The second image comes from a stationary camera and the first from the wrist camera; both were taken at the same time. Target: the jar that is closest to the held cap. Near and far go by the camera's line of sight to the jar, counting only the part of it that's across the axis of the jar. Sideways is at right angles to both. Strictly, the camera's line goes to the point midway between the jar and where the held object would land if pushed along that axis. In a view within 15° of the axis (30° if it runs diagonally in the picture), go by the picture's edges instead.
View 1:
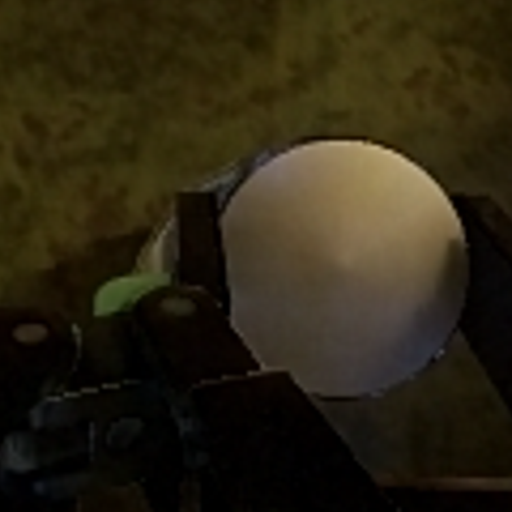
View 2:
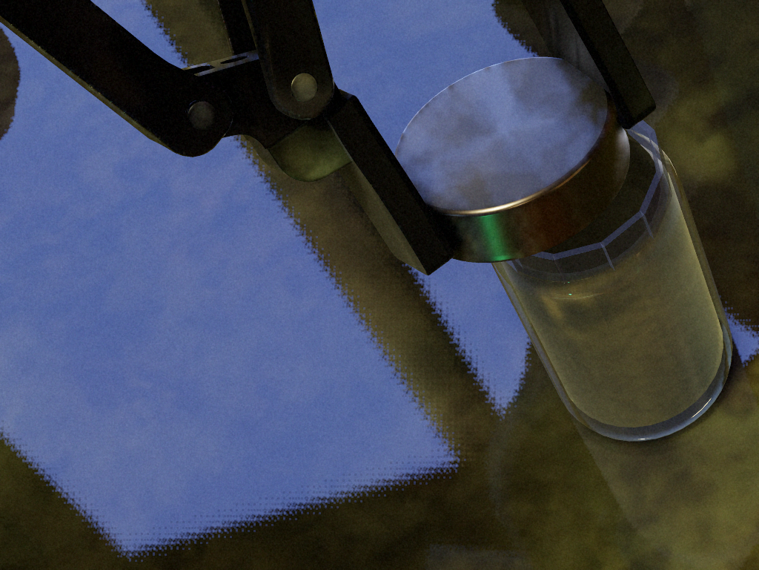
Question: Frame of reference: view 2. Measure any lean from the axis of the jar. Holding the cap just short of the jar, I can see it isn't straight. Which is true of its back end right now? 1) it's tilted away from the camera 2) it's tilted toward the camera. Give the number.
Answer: 1

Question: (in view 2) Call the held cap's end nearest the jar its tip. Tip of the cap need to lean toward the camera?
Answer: No

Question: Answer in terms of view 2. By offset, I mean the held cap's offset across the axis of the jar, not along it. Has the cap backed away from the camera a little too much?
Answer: No

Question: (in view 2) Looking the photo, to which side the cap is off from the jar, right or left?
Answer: Left

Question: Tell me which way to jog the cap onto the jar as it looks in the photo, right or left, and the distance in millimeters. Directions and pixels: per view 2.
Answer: Right, 8.7 millimeters
